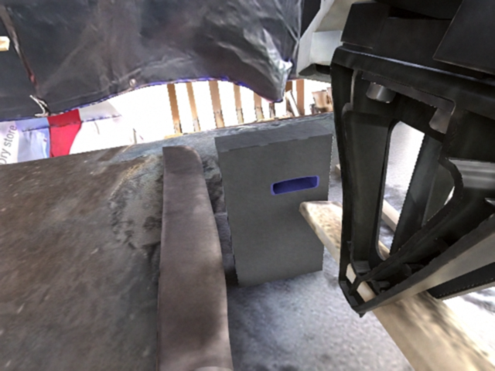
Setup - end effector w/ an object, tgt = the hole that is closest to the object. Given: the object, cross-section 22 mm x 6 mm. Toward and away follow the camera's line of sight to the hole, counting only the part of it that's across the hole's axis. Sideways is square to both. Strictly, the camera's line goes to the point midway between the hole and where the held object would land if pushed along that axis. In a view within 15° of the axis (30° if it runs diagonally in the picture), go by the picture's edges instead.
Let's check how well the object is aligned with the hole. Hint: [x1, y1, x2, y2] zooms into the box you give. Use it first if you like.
[215, 91, 495, 371]
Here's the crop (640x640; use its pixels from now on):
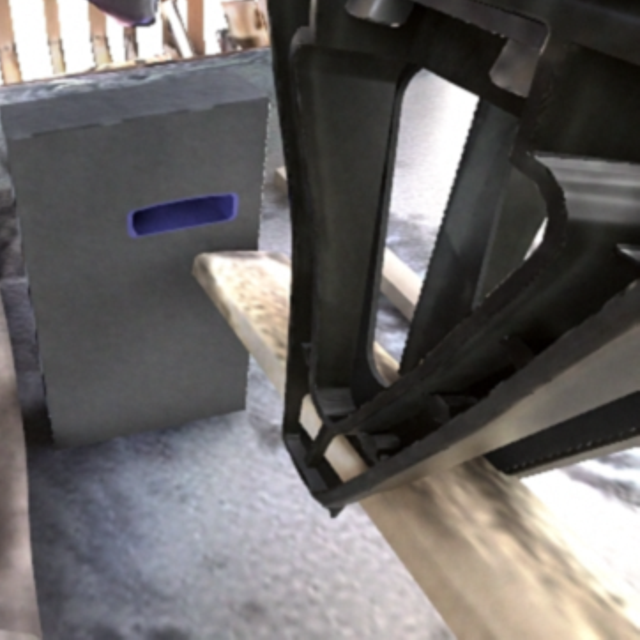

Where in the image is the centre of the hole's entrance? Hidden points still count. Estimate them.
(183, 214)

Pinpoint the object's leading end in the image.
(238, 262)

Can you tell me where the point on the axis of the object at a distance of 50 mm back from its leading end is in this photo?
(385, 428)

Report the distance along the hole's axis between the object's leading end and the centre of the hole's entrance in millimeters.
4.9 mm

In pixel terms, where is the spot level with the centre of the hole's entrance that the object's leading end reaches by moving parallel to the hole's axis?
(230, 251)

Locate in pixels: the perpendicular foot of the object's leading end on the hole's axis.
(191, 225)

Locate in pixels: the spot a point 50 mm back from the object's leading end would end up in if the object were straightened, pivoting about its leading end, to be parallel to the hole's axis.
(375, 443)

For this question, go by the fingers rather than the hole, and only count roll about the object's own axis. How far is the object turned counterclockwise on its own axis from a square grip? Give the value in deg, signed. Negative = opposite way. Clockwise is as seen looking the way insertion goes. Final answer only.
3

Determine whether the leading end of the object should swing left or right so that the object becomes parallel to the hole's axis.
Right

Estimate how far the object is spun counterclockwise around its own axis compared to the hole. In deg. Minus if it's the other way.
-12

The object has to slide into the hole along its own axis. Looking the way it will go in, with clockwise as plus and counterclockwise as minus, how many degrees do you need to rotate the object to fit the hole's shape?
-12°

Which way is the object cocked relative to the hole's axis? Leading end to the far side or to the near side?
Far side

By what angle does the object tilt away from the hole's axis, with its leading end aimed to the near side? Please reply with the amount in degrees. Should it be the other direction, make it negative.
-2

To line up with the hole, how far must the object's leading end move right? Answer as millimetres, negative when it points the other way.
-3.5

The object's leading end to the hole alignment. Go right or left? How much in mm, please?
Left, 3.5 mm

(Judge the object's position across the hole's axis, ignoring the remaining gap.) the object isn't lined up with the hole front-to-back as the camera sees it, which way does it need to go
forward, toward the camera

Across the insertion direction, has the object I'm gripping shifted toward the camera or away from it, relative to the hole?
It has shifted away from the camera.
